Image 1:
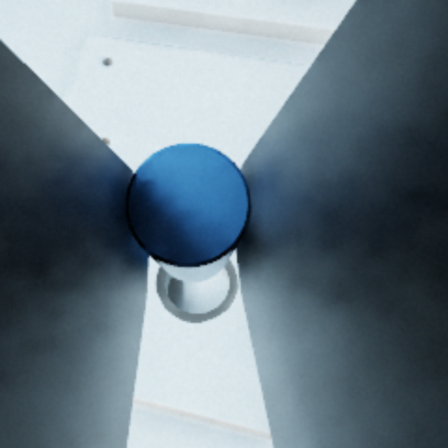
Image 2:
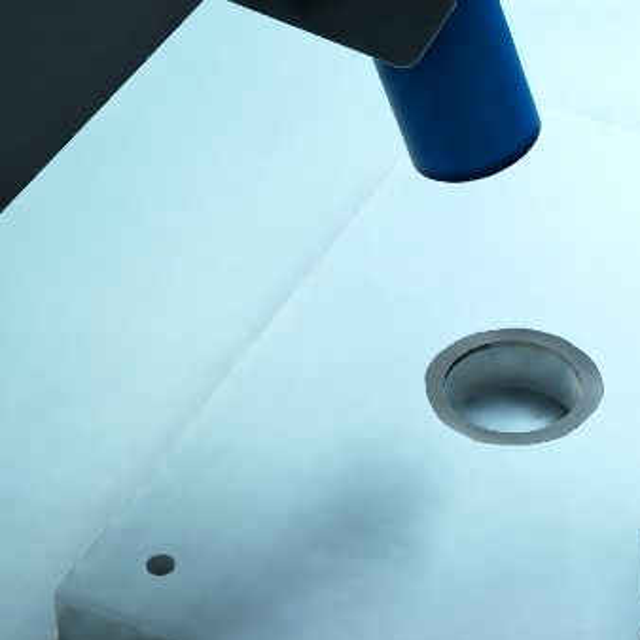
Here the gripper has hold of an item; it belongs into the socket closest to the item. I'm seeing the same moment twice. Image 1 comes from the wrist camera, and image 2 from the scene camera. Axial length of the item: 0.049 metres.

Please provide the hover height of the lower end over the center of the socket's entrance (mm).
37.7
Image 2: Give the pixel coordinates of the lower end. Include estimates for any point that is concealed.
(477, 143)
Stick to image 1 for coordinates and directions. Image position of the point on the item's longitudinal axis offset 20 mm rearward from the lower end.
(191, 232)
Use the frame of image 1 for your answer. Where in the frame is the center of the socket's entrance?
(197, 282)
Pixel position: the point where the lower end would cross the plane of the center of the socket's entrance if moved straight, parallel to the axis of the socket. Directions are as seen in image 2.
(475, 383)
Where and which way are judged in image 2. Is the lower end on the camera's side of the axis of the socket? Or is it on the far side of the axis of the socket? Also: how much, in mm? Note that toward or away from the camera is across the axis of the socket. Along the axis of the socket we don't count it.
0.4 mm to the far side
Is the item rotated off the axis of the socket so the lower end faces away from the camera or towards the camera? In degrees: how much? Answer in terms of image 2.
2° towards
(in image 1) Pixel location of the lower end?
(193, 244)
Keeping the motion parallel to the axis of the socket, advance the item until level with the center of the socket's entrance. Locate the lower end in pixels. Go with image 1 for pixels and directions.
(199, 298)
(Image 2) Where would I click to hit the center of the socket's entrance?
(512, 385)
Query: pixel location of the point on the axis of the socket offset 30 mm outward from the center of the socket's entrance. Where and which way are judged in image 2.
(515, 197)
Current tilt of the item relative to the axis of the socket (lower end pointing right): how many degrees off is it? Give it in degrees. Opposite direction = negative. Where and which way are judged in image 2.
17
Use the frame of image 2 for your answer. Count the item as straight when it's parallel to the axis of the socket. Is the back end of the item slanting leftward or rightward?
It slants leftward.
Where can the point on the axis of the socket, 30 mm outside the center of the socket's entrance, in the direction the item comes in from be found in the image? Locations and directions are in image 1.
(192, 238)
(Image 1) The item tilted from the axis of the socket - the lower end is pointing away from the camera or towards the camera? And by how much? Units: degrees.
17° away
